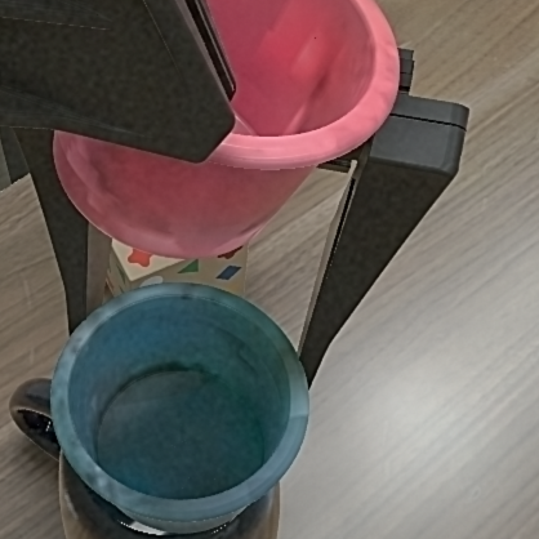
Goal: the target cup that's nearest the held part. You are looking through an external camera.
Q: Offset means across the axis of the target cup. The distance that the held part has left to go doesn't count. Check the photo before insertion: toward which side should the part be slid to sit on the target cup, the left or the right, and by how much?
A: The right, 1.6 mm
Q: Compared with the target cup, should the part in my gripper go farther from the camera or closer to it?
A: It should go closer to the camera.
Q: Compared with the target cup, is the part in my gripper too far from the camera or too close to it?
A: It's too far from the camera.
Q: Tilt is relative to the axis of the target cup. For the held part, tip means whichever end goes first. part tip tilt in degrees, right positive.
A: -16.3
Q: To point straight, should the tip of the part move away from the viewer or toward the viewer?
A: away
